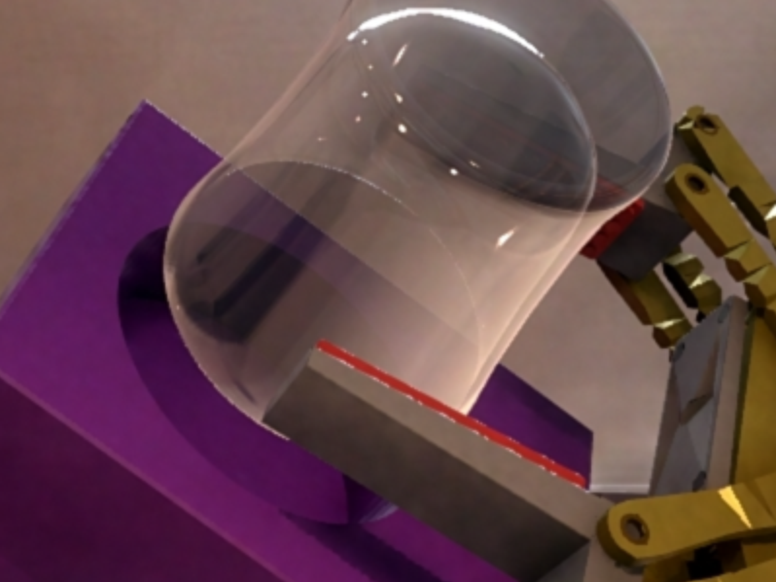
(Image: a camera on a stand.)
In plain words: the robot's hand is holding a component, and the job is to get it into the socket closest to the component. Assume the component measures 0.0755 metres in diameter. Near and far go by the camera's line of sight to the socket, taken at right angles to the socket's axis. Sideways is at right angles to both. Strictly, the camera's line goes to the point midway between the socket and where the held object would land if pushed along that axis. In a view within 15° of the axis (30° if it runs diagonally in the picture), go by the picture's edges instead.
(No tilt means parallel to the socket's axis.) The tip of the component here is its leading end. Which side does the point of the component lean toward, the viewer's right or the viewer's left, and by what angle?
The viewer's right, 4°
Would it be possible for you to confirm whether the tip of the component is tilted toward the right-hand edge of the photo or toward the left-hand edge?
It is tilted toward the right-hand edge.
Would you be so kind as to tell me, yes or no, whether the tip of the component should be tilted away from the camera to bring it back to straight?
No
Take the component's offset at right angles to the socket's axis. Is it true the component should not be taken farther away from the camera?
Yes
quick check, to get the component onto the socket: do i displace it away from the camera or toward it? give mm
toward the camera, 3.7 mm
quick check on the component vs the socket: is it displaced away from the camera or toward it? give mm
away from the camera, 3.7 mm
